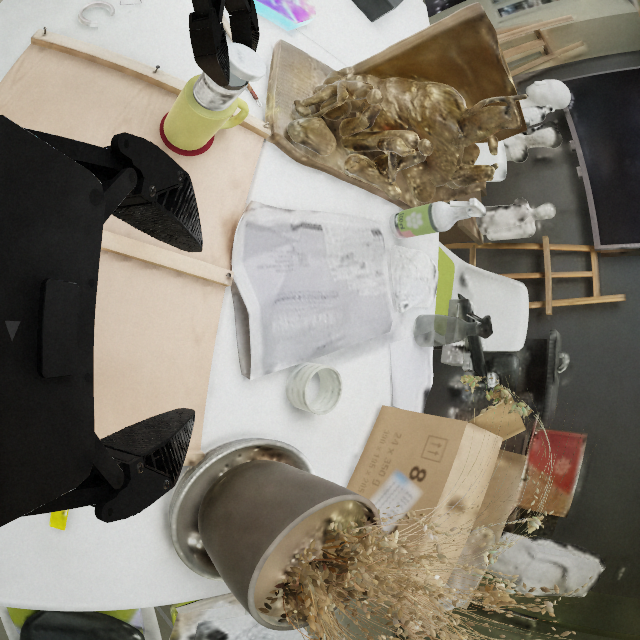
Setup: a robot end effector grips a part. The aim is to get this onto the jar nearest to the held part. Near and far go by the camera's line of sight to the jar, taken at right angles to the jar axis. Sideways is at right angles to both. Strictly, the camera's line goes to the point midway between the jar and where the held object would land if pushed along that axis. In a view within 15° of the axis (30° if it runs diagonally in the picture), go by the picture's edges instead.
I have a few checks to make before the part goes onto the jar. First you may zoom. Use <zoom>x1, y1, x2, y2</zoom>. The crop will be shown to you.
<zoom>180, 10, 280, 110</zoom>
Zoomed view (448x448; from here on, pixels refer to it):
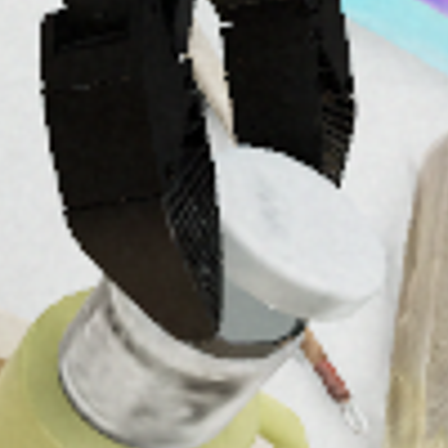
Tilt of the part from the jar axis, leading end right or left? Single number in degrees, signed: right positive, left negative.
-2
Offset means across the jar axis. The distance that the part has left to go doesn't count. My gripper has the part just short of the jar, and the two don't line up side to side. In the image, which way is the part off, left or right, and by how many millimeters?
Right, 4.1 mm
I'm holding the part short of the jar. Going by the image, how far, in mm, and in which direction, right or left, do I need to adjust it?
4.1 mm, left
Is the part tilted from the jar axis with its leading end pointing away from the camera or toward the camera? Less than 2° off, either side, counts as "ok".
toward
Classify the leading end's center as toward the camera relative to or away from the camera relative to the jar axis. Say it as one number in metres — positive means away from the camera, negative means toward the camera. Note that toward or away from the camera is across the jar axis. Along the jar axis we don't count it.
0.0036
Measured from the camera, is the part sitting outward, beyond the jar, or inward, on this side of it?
Outward
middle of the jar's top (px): [231, 272]
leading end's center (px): [275, 244]
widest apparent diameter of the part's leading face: 213 px
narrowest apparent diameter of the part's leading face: 107 px
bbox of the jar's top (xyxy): [142, 203, 316, 345]
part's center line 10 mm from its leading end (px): [298, 220]
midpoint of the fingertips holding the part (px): [253, 318]
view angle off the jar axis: 48°
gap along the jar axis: 0.0143 m
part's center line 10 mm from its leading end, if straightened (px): [294, 222]
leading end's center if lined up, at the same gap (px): [257, 242]
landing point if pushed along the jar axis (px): [249, 273]
